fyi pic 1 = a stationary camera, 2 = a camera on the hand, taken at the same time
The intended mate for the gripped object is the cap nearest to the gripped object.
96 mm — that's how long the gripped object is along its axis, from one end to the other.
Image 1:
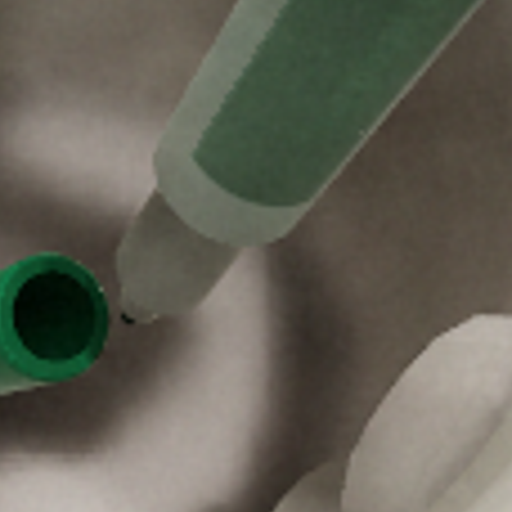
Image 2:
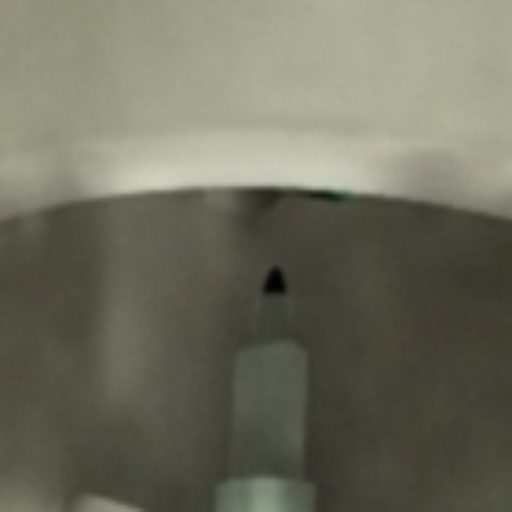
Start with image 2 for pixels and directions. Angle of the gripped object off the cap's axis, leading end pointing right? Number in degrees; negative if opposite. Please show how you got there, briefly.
Leading end at (275, 267)
20 mm back along its center line: (267, 472)
If it were straight, that would be at (220, 470)
The difference has a component of 44.3 px right
At about 9.88 px/mm, that's 44.3 / 9.88 = 4.5 mm
Its tail end leans asin(4.5 / 20) = 13° that way, so its leading end points left
=> -13
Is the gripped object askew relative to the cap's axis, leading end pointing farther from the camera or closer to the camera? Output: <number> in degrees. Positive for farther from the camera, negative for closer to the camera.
+14
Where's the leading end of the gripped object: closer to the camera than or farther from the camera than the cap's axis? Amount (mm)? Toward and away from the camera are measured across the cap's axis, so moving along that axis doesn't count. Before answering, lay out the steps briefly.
Image 2: leading end at (275, 267), cap at (298, 187)
Image 1: leading end at (127, 319), cap at (54, 316)
Let g be the gap along the axis, d the offset away from image 2's camera, and s the offset to the right in image 2
s ≈ -0.1 mm
In image 2 it looks 7.4 mm out along the axis: 0.99 g + 0.12 d = 7.4
In image 1 it looks 5.1 mm out along the axis: 0.43 g + 0.73 d + 0.53 s = 5.1
Solving: g = 7.1 mm, d = 2.9 mm
=> Farther, 2.9 mm
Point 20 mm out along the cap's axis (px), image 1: (180, 276)
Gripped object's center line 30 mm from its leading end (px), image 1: (284, 98)
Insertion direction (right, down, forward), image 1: [-0.42, 0.24, 0.87]
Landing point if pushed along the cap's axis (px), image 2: (296, 191)
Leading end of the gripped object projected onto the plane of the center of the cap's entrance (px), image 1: (86, 330)
